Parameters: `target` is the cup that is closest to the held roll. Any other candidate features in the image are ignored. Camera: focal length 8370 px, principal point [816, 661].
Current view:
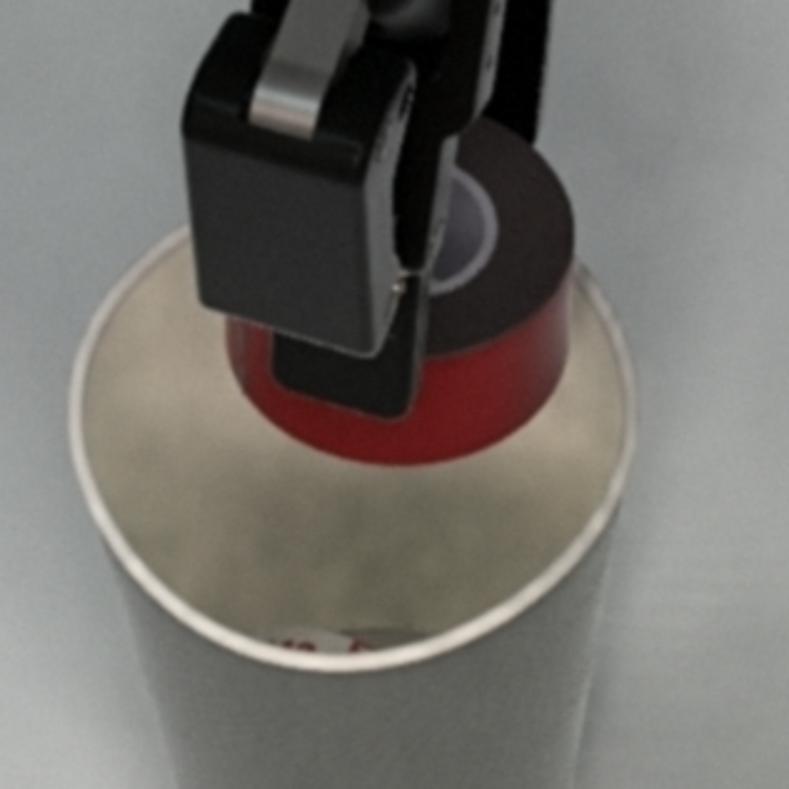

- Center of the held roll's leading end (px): [395, 336]
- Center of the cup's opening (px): [353, 414]
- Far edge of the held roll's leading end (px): [386, 205]
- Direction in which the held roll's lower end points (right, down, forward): [-0.06, 0.62, 0.78]
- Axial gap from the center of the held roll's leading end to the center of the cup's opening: 8.8 mm
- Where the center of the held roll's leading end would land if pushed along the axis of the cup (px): [397, 364]

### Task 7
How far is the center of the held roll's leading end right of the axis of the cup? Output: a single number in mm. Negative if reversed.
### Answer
7.1

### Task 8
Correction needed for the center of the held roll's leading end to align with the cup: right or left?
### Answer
Left

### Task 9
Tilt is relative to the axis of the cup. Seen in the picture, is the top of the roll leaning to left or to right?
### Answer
right

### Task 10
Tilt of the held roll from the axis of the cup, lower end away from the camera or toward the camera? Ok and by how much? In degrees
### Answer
10° toward

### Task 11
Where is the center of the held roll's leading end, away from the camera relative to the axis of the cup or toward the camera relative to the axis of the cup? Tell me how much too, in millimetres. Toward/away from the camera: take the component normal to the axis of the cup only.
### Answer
8.3 mm away

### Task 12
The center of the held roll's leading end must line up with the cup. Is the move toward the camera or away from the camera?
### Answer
Toward
